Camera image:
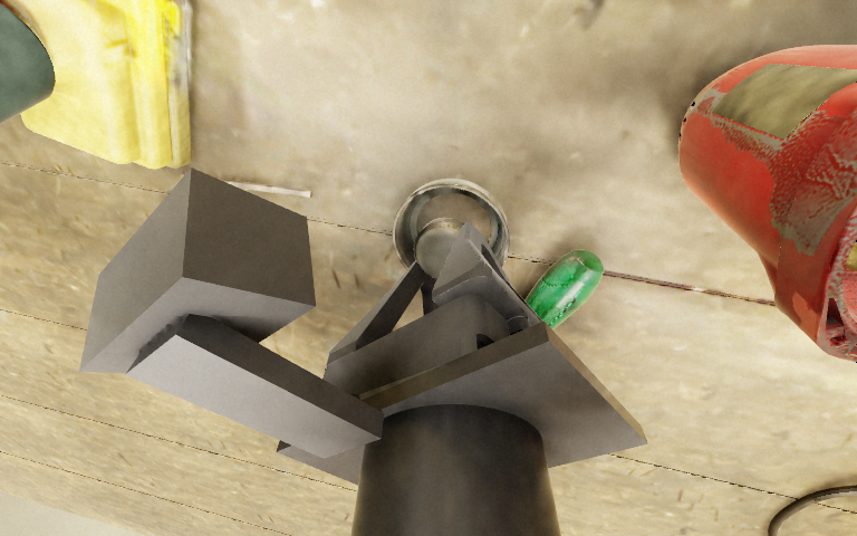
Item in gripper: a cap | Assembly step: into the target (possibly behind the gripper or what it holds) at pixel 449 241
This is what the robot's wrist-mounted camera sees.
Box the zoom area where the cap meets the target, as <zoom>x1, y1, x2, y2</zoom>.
<zoom>340, 140, 530, 330</zoom>
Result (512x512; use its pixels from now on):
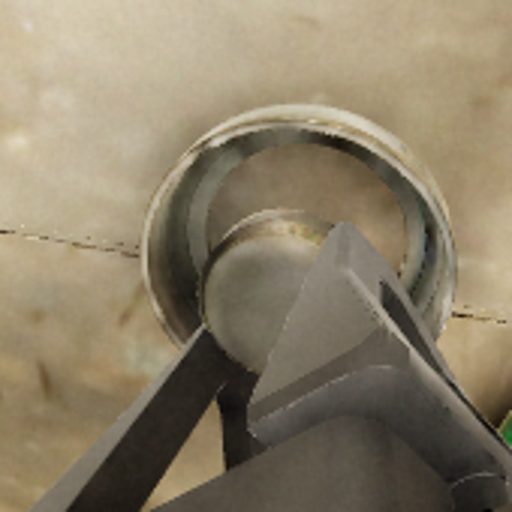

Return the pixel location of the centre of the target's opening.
(293, 274)

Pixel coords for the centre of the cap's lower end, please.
(289, 285)

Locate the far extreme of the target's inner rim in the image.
(253, 390)

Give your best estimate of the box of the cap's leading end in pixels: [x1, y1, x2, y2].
[211, 208, 370, 358]

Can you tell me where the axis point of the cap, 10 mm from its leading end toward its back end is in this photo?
(278, 305)

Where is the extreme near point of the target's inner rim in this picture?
(339, 137)

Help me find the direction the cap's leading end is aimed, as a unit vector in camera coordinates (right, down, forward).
[0.25, -0.42, 0.87]

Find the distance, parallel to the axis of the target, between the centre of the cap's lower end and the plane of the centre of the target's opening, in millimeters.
2.6 mm

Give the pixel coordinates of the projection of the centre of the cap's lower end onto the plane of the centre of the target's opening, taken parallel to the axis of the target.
(291, 279)

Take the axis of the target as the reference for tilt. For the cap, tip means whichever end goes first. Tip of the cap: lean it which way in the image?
Left

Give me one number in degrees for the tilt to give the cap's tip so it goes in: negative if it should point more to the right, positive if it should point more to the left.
+5°

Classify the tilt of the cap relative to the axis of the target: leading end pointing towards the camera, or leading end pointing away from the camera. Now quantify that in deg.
4° away

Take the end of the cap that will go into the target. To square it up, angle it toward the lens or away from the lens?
Toward the lens
